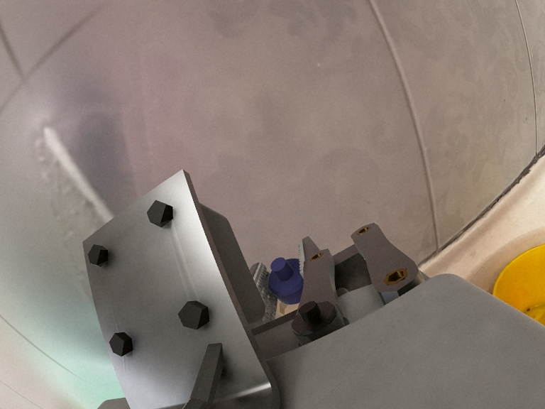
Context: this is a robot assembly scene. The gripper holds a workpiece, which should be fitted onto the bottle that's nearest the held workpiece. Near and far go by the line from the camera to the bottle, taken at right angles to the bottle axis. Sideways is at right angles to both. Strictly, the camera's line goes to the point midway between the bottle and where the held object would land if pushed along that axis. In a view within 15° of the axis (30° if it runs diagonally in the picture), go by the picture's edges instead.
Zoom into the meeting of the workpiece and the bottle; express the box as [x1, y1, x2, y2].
[260, 240, 360, 340]
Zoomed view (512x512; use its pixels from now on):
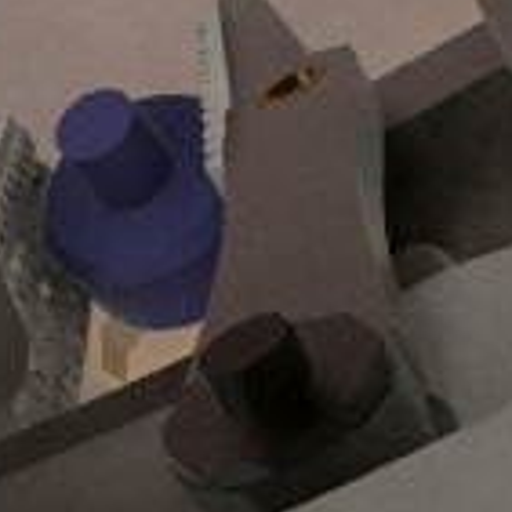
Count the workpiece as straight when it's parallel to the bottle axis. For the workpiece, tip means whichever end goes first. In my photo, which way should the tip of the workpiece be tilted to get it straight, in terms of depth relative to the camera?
Toward the camera
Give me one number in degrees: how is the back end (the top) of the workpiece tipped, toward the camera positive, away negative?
+4.5°
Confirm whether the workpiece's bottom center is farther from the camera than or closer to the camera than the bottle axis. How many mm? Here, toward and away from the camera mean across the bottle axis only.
Farther, 2.0 mm
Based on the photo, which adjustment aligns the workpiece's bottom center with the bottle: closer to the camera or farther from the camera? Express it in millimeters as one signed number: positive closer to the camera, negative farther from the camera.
2.0
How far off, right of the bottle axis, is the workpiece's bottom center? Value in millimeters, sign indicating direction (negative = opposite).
8.4
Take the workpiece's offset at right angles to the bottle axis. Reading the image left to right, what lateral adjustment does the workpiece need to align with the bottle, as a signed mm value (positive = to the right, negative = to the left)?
-8.4 mm
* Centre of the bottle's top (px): [162, 328]
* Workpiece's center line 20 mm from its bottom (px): [102, 134]
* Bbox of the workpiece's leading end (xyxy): [83, 143, 285, 331]
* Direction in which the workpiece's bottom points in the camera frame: [0.47, 0.71, 0.53]
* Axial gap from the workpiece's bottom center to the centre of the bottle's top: 8.5 mm
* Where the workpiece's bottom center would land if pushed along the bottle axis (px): [213, 275]
